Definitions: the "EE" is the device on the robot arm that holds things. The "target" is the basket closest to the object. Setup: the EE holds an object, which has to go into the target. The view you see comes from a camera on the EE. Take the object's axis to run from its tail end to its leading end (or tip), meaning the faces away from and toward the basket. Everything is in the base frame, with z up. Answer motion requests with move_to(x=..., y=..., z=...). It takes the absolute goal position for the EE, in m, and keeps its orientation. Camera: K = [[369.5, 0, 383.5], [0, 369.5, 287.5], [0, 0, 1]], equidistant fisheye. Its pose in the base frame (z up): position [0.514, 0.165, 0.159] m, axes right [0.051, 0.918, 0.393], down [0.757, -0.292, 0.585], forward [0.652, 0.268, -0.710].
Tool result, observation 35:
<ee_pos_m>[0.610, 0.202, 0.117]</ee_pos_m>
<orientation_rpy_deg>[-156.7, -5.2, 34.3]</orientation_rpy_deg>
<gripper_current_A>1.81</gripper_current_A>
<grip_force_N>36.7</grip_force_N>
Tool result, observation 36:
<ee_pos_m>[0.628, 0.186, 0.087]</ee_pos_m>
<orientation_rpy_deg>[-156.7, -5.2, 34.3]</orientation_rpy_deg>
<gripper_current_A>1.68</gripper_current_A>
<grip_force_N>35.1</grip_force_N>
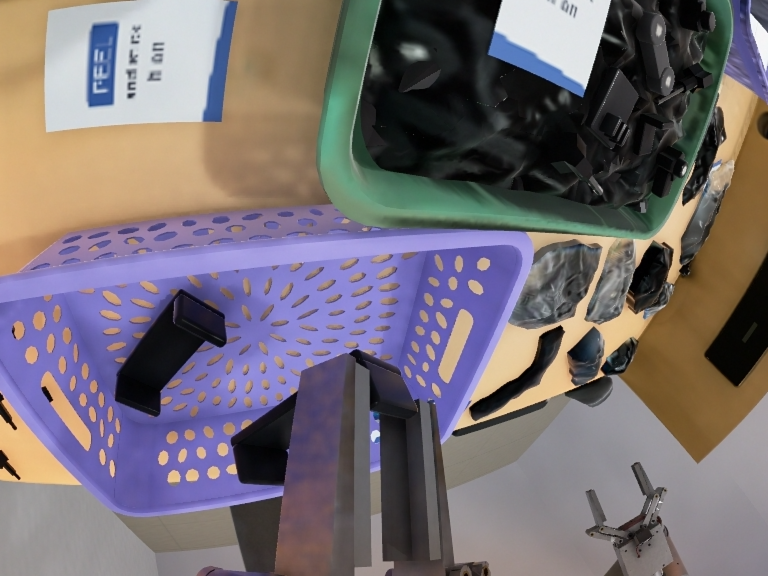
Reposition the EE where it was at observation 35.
move_to(x=0.610, y=0.202, z=0.117)
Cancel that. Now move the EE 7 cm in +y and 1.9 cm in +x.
move_to(x=0.647, y=0.256, z=0.087)
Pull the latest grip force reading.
35.1 N
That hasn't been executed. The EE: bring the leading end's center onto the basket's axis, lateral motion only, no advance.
move_to(x=0.644, y=0.169, z=0.087)
